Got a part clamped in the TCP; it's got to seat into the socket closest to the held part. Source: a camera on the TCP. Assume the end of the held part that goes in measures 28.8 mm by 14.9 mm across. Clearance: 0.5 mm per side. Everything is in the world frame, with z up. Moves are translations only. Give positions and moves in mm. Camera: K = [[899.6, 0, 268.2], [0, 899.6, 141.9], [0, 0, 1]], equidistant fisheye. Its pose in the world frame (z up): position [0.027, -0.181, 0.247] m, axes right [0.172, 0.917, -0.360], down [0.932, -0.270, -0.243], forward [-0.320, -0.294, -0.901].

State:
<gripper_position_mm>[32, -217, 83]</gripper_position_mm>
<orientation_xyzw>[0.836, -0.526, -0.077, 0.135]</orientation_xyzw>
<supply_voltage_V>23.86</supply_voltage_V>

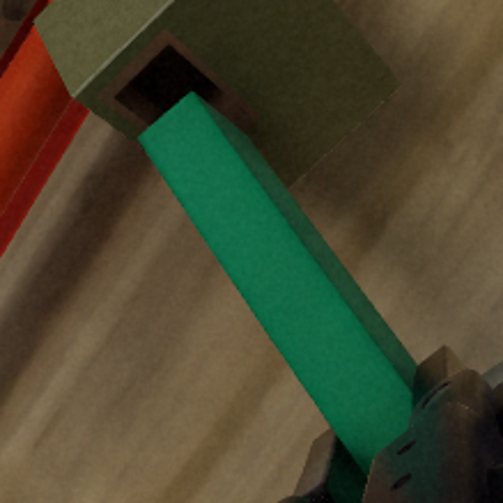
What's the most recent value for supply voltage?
23.86 V

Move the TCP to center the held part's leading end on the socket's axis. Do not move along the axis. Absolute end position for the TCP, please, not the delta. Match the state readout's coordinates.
[30, -215, 87]

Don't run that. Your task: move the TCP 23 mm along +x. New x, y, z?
[55, -217, 83]
